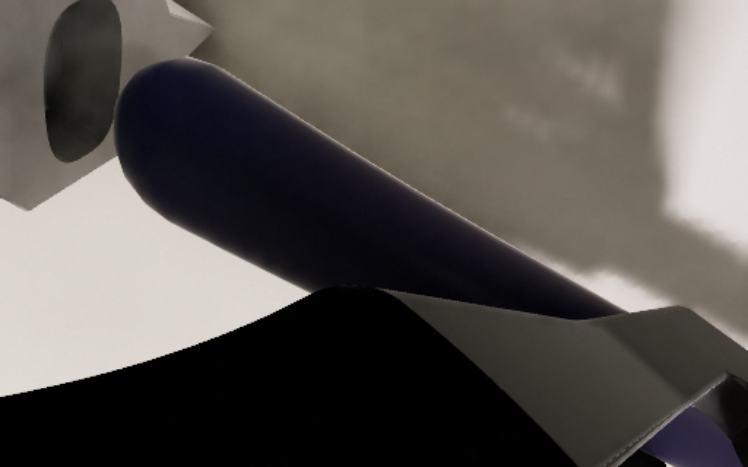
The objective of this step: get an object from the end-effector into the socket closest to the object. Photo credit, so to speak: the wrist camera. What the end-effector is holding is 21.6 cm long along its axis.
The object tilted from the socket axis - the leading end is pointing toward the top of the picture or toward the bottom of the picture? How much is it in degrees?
4° down

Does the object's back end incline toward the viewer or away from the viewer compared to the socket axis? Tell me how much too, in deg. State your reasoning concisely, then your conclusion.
If it were straight, the object would be seen about 63° from end-on
It's seen about 58° from end-on
Its back end leans 63 - 58 = 5° toward the viewer, so its leading end points away from the viewer
Answer: 5° toward

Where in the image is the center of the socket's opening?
[85, 87]

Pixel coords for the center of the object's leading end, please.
[129, 116]

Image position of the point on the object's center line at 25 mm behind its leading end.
[282, 198]

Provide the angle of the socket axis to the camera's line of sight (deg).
58

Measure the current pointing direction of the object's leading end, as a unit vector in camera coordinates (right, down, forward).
[-0.88, -0.47, 0.03]

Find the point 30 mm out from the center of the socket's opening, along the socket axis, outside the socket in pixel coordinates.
[266, 201]

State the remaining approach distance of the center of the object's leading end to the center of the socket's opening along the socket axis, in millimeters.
7.1 mm

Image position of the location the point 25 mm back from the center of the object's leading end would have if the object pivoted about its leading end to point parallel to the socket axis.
[278, 210]

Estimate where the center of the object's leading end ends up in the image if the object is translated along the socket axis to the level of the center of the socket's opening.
[86, 89]

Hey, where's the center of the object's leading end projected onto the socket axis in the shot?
[129, 115]

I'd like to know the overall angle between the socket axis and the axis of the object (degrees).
6
